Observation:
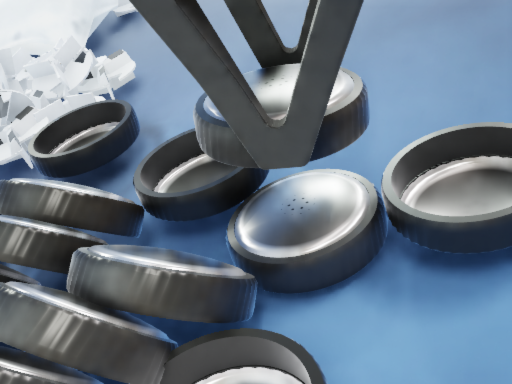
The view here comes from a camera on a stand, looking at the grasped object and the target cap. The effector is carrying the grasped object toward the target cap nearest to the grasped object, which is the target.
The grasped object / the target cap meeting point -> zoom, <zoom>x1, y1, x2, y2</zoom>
<zoom>180, 20, 480, 320</zoom>
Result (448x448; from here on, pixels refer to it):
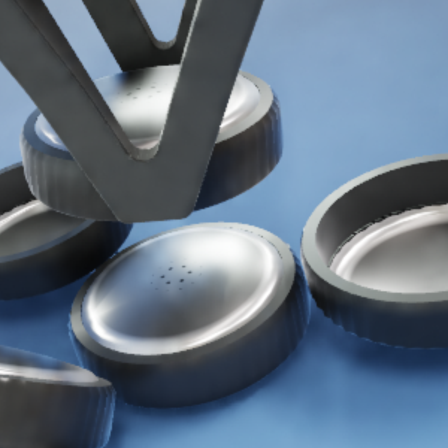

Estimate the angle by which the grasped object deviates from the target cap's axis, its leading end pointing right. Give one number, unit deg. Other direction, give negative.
-8
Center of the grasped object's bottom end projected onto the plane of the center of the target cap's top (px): (186, 261)
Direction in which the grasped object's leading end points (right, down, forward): [0.15, 0.86, 0.48]

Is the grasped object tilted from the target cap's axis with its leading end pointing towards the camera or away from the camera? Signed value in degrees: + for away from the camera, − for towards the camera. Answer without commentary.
-2
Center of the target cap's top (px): (175, 274)

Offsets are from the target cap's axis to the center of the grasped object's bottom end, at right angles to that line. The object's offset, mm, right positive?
3 mm

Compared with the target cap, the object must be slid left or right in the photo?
Left
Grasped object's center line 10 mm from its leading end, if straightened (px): (141, 122)
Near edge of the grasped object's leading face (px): (174, 217)
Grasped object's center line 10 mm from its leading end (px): (148, 120)
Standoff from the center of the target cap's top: 28 mm
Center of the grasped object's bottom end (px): (154, 161)

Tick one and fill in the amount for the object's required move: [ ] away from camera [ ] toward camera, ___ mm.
Toward camera, 4 mm

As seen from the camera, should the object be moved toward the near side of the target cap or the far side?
near
